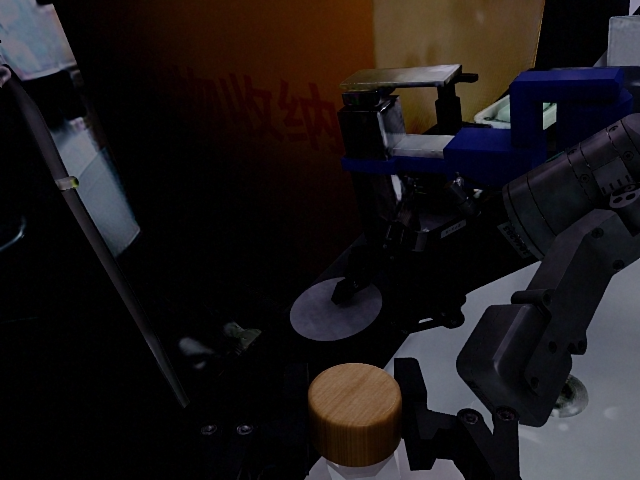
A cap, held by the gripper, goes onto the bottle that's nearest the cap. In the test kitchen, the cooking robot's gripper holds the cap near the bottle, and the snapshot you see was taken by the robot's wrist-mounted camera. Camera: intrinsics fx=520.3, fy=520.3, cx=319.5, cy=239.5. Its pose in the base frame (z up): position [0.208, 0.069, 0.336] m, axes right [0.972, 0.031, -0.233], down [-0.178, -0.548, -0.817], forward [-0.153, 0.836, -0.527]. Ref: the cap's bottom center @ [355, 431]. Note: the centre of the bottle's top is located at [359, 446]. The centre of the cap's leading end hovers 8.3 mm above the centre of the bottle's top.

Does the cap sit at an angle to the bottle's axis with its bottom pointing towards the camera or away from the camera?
Towards

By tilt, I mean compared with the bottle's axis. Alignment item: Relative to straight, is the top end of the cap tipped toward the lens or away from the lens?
The top end is tipped 6.3° away from the lens.

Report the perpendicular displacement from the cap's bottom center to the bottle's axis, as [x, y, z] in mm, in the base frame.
[-0.3, 0.2, 0.0]

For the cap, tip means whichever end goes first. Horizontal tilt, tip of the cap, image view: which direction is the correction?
Right

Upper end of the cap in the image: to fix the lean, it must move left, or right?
left

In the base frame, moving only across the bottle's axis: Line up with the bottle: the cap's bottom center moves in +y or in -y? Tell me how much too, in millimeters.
+y, 0.2 mm

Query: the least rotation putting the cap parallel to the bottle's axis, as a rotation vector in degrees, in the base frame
[9, -10, 0]

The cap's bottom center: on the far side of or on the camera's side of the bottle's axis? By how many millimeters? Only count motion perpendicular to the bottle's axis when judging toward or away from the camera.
Camera's side, 0.3 mm

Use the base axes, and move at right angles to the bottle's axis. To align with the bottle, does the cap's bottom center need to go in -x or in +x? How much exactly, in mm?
-x, 0.3 mm

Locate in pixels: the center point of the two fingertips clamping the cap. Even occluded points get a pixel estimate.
[352, 387]

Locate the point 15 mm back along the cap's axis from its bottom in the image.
[354, 394]

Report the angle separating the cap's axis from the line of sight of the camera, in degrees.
45.4 degrees

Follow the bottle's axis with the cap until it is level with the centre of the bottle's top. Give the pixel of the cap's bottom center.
[360, 446]

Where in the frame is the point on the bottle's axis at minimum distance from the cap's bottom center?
[354, 430]
